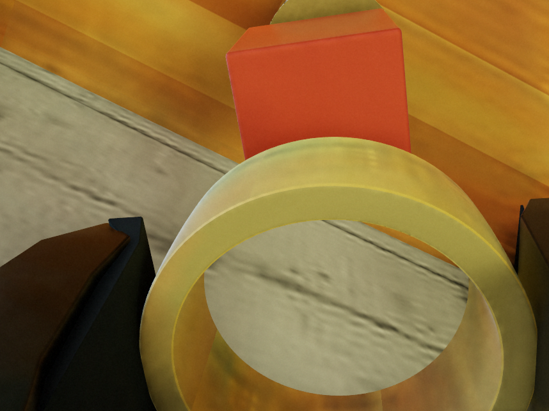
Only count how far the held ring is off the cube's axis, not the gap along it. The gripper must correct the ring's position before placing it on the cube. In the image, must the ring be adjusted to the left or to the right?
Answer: To the left
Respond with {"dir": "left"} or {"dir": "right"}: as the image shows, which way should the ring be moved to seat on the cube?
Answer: {"dir": "left"}
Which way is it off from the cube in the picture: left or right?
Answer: Right
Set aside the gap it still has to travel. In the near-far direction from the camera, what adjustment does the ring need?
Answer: Move it nearer the camera.
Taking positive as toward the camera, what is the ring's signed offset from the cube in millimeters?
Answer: -12.2 mm
